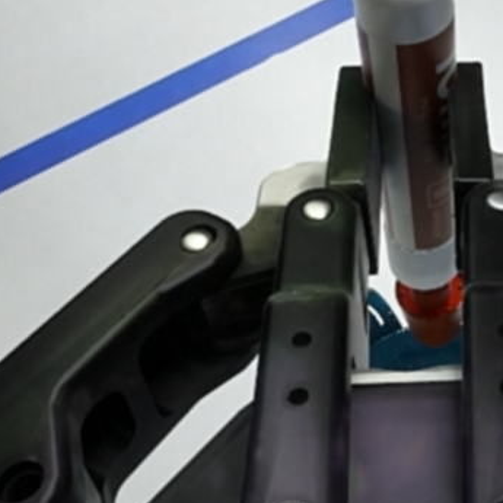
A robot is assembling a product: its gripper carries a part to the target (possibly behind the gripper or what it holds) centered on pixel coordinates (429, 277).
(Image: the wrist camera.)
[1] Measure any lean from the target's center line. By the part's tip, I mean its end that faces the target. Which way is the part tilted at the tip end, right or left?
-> Left

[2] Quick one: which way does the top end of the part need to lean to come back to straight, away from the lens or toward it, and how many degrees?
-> Toward the lens, 4°
